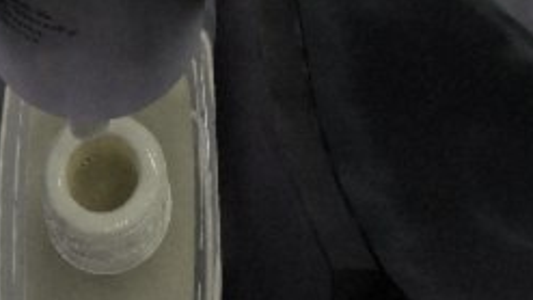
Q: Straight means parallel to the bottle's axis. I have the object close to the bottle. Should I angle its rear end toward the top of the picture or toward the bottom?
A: Bottom
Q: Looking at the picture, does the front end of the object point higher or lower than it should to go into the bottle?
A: lower
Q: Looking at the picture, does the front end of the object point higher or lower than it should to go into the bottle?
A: lower
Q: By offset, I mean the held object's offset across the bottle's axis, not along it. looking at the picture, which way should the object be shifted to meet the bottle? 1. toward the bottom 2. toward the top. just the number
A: 2
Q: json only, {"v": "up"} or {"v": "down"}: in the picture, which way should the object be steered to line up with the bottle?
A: {"v": "up"}
